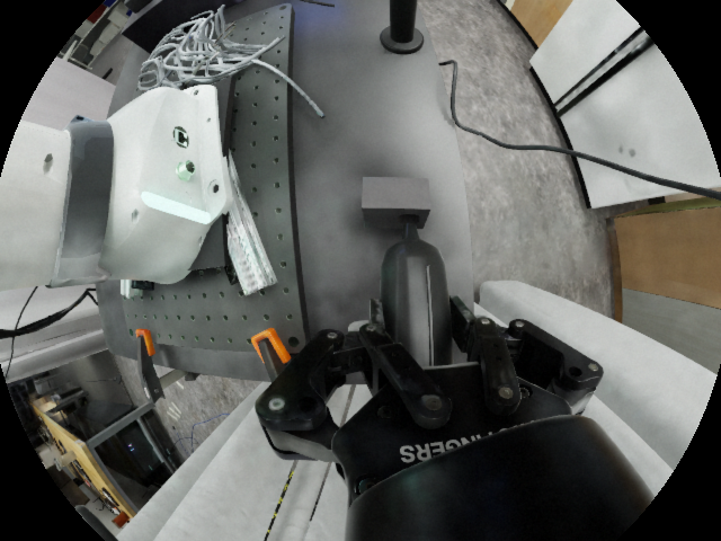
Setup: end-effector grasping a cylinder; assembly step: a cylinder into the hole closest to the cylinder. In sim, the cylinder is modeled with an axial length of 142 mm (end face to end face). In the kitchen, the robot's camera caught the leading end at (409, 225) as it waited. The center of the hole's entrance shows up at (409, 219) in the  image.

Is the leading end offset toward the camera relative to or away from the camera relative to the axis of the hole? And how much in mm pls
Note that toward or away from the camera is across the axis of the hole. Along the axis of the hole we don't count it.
away, 0.1 mm
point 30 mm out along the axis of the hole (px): (410, 256)
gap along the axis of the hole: 5.8 mm
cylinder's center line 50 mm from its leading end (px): (413, 288)
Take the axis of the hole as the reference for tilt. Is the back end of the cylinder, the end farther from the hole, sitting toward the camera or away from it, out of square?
Toward the camera
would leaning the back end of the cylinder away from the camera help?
yes
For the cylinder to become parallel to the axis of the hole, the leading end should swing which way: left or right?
right
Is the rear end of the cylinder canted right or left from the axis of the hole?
right
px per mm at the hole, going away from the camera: 0.6
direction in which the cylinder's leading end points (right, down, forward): [0.03, -0.93, 0.37]
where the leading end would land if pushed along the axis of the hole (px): (409, 219)
